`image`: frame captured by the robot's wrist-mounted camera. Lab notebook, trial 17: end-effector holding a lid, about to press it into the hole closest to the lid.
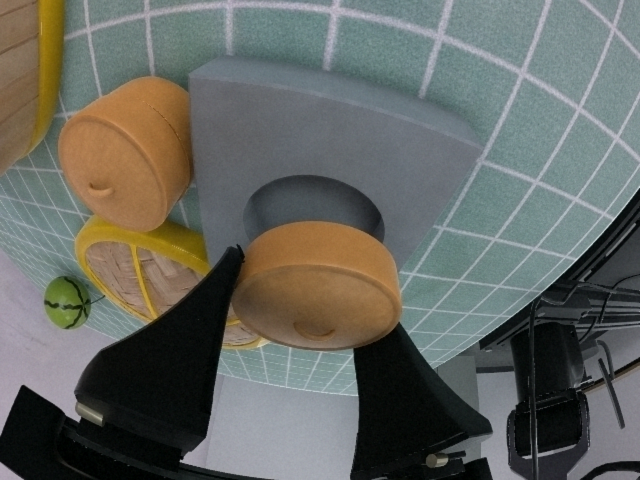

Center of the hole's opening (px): (312, 233)
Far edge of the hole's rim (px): (307, 273)
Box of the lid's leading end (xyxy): [241, 220, 396, 317]
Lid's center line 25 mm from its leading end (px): (314, 337)
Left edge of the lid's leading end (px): (242, 270)
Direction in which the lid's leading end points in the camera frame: [0.06, -0.70, 0.71]
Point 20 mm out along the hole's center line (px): (306, 271)
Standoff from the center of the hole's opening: 21.5 mm
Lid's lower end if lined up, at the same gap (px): (305, 274)
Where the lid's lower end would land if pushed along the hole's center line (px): (323, 239)
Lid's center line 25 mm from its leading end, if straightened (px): (310, 338)
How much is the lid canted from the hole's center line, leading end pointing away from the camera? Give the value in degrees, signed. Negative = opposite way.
4
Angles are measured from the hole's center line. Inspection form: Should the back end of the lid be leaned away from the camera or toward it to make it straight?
The back end should be leaned 4° away from the camera.
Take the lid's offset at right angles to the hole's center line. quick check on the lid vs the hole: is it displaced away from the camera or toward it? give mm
away from the camera, 2.5 mm
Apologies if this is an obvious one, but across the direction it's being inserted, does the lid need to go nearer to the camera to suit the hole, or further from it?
nearer
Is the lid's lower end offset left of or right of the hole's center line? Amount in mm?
Right, 5.4 mm
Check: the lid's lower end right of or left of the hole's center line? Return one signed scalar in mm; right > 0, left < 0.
5.4
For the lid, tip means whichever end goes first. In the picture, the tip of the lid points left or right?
left
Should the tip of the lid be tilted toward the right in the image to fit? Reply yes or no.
yes
